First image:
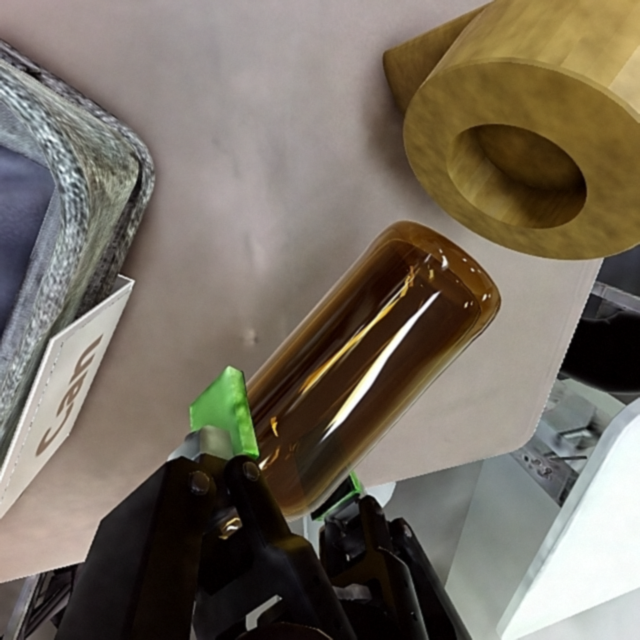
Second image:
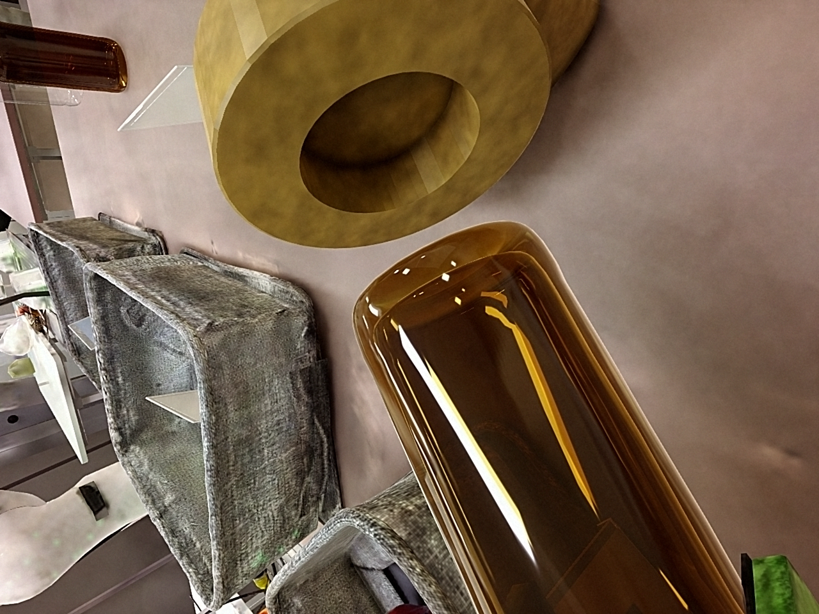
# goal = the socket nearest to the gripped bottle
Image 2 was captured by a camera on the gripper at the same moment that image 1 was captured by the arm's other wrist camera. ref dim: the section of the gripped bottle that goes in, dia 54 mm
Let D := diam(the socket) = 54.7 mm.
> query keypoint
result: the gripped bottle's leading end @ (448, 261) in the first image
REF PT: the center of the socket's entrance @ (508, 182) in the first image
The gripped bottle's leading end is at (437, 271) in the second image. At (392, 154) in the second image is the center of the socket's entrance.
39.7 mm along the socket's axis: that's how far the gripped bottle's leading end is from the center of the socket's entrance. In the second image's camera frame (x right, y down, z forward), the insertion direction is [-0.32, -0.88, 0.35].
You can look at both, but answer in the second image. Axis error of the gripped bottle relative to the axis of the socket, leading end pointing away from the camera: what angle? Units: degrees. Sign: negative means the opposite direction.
-7

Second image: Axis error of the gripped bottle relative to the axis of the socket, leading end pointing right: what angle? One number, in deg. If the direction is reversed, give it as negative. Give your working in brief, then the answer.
Leading end at (437, 271)
50 mm back along its center line: (529, 452)
If it were straight, that would be at (514, 461)
The difference has a component of 16.8 px right
At about 4.38 px/mm, that's 16.8 / 4.38 = 3.8 mm
Its rear end leans asin(3.8 / 50) = 4° that way, so its leading end points left
Final answer: -4
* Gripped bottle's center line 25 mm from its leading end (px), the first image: (403, 310)
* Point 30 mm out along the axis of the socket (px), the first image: (463, 242)
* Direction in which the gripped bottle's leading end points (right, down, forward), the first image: [0.67, -0.74, -0.07]
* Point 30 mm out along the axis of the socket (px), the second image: (427, 239)
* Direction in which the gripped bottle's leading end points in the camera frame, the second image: [-0.42, -0.87, 0.25]
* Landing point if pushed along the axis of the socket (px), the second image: (390, 156)
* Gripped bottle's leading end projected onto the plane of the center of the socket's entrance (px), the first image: (507, 180)
